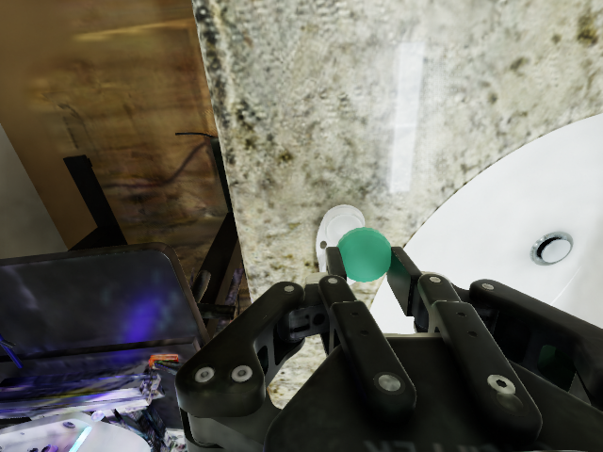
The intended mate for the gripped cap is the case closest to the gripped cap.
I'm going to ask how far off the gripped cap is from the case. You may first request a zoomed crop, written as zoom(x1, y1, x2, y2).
zoom(310, 210, 410, 310)
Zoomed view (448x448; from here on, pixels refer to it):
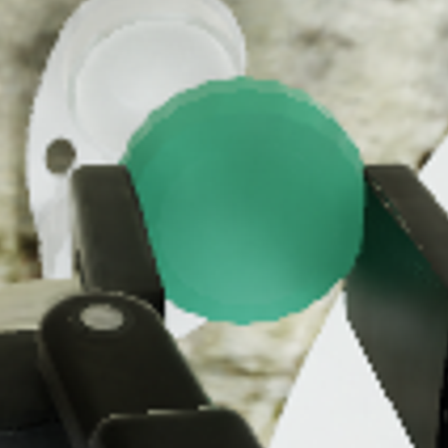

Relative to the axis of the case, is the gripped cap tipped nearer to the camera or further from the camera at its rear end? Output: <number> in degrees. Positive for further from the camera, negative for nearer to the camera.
-11

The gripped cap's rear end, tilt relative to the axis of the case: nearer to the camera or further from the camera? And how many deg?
Nearer, 11°

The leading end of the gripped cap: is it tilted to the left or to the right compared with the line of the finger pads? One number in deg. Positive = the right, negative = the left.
+3
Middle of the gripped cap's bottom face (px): [237, 192]
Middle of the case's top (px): [155, 92]
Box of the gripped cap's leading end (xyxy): [112, 74, 363, 302]
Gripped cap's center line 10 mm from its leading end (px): [247, 224]
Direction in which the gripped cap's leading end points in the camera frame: [0.07, -0.31, 0.95]
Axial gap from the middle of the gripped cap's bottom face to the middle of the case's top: 29.8 mm
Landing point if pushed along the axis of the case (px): [199, 81]
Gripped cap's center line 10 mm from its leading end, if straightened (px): [252, 237]
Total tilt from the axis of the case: 11°
